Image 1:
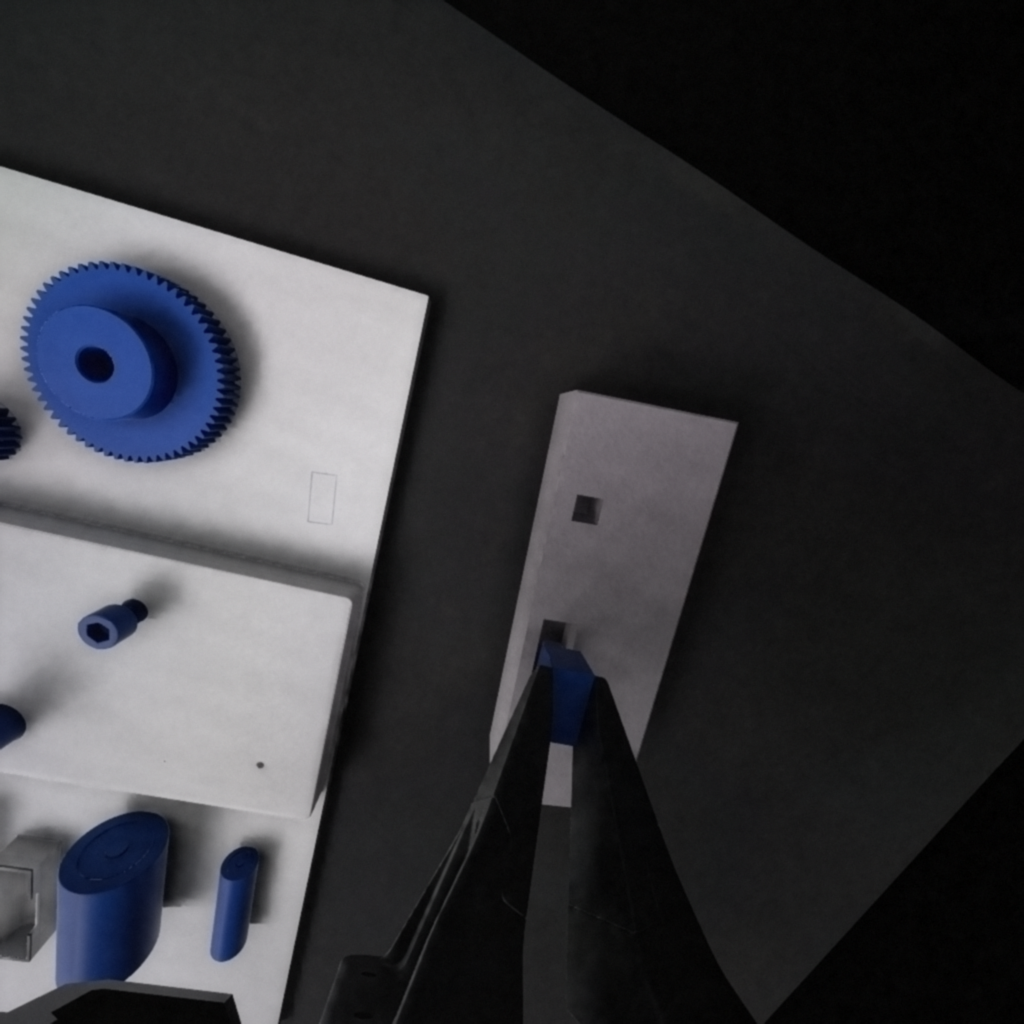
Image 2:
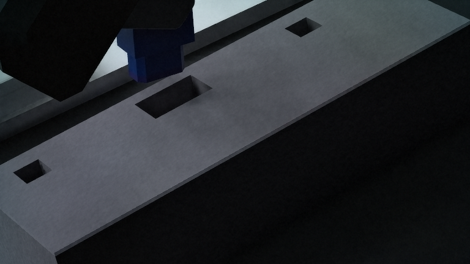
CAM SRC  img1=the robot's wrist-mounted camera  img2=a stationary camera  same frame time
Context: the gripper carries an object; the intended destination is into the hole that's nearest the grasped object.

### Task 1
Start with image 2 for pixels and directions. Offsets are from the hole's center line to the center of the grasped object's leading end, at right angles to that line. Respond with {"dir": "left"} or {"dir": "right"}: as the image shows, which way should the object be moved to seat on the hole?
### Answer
{"dir": "right"}
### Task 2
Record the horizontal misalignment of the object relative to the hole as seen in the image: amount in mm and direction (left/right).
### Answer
3 mm left
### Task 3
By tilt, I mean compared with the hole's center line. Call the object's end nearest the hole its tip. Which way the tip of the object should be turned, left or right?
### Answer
It should be turned to the right.
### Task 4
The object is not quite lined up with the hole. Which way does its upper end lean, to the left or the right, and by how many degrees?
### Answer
To the right, 9°
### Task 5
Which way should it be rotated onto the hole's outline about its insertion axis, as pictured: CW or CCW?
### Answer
CCW
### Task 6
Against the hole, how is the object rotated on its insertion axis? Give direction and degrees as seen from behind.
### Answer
Clockwise 3°
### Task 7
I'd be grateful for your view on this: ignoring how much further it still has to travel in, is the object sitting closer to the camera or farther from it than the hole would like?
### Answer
farther
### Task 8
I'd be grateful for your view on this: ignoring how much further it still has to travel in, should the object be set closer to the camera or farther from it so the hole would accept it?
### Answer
closer
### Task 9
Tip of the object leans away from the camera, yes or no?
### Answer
No
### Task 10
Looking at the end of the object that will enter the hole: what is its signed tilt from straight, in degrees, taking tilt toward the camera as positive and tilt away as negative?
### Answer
4°
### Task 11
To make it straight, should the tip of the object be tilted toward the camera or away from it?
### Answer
The tip should be tilted 4° away from the camera.
